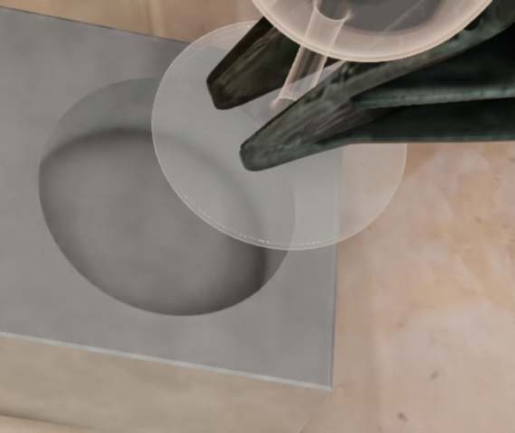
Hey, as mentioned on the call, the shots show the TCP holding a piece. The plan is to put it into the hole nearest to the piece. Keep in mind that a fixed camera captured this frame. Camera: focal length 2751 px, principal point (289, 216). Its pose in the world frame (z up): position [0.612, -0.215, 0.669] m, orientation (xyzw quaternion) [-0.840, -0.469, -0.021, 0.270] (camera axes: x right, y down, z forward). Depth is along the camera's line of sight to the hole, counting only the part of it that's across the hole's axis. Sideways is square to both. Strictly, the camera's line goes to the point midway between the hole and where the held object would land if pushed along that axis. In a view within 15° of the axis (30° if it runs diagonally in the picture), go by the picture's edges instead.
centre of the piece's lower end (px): (278, 135)
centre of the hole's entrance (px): (168, 194)
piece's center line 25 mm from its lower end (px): (299, 88)
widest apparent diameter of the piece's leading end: 258 px
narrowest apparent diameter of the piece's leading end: 219 px
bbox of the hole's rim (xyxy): [38, 78, 295, 314]
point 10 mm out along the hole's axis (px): (178, 177)
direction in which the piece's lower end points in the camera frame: [-0.21, 0.46, 0.87]
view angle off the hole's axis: 30.5°
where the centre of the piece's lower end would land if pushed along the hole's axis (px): (266, 155)
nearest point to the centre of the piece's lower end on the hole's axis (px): (179, 174)
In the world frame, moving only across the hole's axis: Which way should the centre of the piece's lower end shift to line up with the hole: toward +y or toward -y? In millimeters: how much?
-y, 31 mm
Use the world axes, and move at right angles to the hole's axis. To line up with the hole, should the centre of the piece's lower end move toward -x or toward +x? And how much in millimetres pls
-x, 3 mm
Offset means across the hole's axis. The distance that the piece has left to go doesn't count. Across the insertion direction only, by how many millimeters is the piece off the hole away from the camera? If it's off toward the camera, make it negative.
+26 mm
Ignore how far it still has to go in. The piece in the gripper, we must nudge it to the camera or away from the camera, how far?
To the camera, 26 mm.
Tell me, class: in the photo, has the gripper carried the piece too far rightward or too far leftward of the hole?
It has carried it too far rightward.
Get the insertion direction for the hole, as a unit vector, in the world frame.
[0.00, 0.00, -1.00]
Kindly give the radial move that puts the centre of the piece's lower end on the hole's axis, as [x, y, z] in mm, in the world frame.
[-2.8, -30.8, 0.0]
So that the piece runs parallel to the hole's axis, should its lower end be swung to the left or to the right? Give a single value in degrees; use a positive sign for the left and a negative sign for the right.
4.5
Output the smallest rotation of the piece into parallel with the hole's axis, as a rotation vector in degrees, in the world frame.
[-3, 3, 0]
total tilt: 4.7°
